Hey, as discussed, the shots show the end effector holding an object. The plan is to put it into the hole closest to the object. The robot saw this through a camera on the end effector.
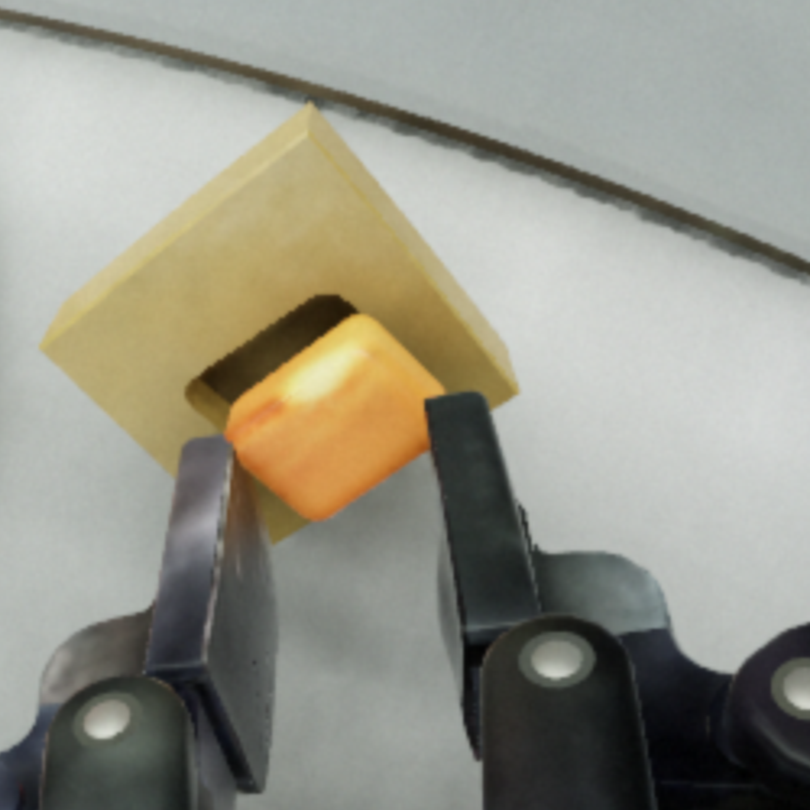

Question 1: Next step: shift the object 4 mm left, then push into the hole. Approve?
Not yet. Swing the object's tail end 3° left and 9° away from the camera, pivoting on its leading end. Then make that move, and guide it straight in.

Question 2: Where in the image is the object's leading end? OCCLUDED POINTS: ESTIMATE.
(335, 396)

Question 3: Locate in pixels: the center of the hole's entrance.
(304, 389)

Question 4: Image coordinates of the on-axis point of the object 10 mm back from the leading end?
(340, 429)

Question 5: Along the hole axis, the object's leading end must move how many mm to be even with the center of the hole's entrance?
3 mm

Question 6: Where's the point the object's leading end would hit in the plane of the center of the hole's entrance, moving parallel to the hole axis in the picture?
(336, 383)

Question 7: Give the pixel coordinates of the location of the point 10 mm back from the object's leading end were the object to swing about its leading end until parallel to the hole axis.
(335, 441)

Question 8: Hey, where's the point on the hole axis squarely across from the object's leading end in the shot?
(303, 401)
